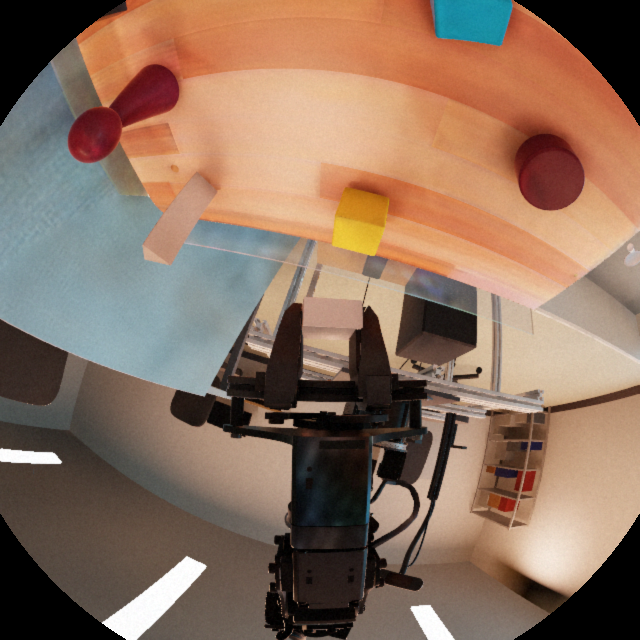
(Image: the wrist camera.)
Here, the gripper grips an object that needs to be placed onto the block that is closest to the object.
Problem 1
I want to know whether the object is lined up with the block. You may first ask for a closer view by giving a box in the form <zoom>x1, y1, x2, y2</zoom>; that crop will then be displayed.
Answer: <zoom>260, 160, 470, 370</zoom>
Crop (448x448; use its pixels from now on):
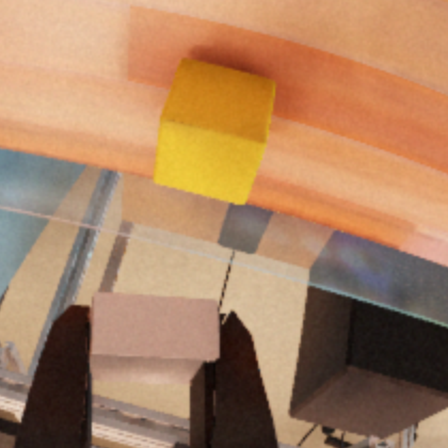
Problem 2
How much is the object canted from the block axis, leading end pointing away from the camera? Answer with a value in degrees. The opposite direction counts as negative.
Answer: -6
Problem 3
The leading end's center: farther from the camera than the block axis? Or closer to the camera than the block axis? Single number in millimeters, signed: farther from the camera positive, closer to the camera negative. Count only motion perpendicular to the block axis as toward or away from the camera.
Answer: 4.4
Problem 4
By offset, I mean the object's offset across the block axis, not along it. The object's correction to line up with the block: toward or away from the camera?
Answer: Toward
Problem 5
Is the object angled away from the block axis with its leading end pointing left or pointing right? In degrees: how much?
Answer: Left, 14 degrees
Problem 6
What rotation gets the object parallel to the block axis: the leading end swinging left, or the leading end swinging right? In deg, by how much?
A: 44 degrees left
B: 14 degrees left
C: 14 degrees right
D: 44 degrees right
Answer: C
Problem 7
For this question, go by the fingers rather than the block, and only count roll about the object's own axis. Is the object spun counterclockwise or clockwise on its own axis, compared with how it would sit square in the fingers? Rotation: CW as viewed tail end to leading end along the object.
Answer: Clockwise
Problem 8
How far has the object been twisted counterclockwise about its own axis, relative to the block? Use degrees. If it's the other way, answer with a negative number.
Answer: -6
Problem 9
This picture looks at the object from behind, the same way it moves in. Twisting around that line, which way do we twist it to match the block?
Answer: Counterclockwise.
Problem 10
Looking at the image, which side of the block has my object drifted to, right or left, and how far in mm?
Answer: Left, 4.7 mm
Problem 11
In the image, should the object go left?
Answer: No
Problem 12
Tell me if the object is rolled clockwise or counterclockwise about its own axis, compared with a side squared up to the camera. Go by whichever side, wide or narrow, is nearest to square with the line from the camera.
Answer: Clockwise
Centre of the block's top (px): (205, 165)
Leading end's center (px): (146, 314)
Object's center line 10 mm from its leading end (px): (146, 353)
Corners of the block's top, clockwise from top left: (158, 117), (267, 144), (244, 208), (151, 184)
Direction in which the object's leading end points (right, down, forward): [0.02, -0.96, 0.27]
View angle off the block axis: 49 degrees
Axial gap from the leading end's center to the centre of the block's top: 48.5 mm
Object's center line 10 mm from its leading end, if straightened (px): (136, 350)
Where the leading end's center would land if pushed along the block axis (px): (187, 170)
